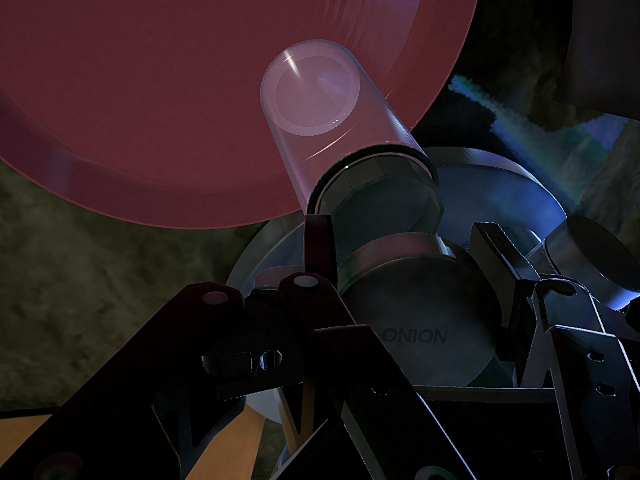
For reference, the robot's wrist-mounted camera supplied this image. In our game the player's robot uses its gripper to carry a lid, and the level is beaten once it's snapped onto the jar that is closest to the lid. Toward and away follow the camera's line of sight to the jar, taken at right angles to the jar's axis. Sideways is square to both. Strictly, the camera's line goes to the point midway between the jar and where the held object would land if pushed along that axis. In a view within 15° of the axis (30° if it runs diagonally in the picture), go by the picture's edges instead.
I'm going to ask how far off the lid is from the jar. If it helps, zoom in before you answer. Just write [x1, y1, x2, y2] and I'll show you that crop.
[190, 110, 550, 470]
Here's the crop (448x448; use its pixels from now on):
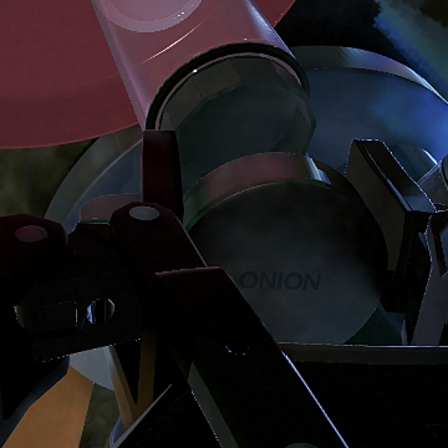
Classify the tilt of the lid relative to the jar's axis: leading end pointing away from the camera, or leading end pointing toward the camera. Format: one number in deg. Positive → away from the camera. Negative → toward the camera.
21
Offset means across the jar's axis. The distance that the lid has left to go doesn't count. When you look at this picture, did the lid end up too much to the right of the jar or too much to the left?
left
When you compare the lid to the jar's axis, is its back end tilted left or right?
left
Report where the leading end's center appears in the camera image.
(267, 246)
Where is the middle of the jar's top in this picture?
(243, 143)
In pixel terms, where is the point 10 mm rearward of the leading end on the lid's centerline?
(276, 272)
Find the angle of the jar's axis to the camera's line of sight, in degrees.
45
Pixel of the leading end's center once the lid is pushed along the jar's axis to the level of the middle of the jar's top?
(220, 153)
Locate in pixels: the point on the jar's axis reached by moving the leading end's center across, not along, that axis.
(293, 235)
